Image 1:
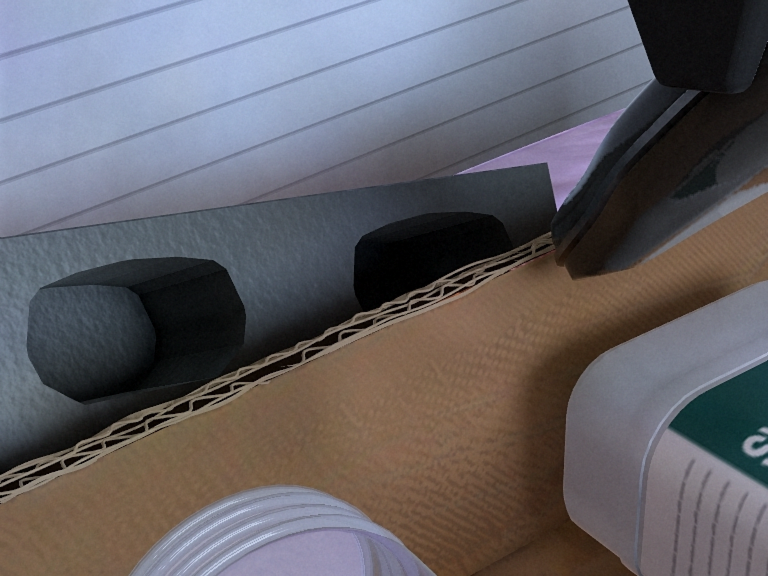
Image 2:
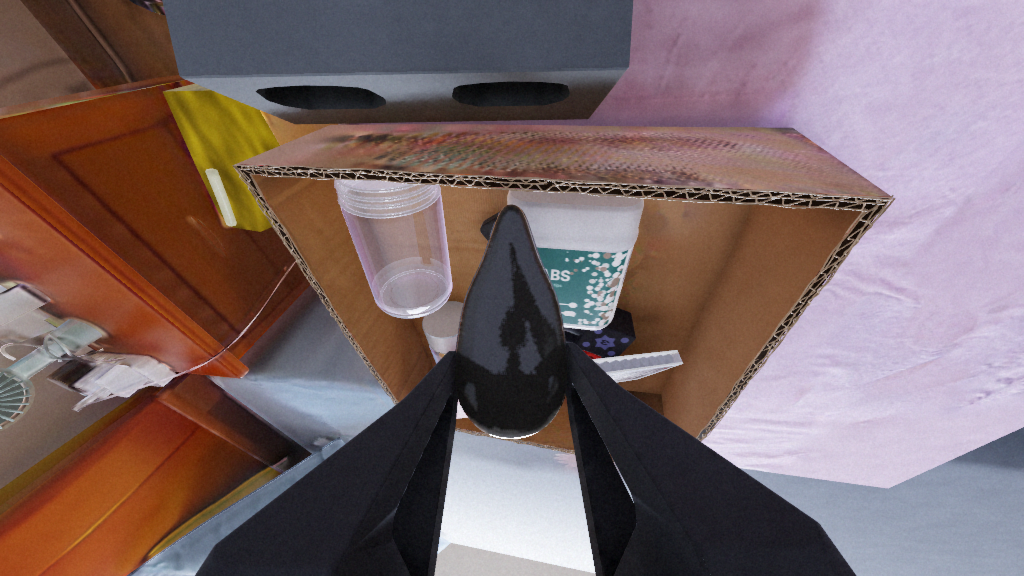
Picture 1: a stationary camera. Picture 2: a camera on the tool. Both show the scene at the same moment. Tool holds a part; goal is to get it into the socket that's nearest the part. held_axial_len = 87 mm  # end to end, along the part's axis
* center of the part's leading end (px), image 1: (565, 260)
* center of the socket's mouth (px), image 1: (438, 269)
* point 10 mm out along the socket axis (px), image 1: (469, 262)
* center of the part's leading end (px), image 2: (511, 205)
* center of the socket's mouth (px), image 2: (510, 95)
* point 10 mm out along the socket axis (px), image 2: (511, 126)
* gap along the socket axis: 37.2 mm
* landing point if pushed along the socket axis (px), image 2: (510, 98)
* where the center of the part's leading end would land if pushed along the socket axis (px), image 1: (441, 288)

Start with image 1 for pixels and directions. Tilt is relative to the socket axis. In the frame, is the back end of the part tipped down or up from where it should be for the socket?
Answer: up

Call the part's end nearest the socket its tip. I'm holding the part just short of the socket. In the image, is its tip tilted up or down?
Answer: Down

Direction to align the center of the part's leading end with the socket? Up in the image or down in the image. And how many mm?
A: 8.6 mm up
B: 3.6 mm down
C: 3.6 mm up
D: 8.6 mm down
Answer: C

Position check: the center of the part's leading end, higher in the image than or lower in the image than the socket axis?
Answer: lower

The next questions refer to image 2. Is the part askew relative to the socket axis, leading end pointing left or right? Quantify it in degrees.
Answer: right, 1 deg

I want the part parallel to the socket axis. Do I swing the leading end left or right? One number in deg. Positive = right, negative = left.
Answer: -1

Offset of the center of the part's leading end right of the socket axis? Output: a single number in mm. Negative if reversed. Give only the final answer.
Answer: -0.3
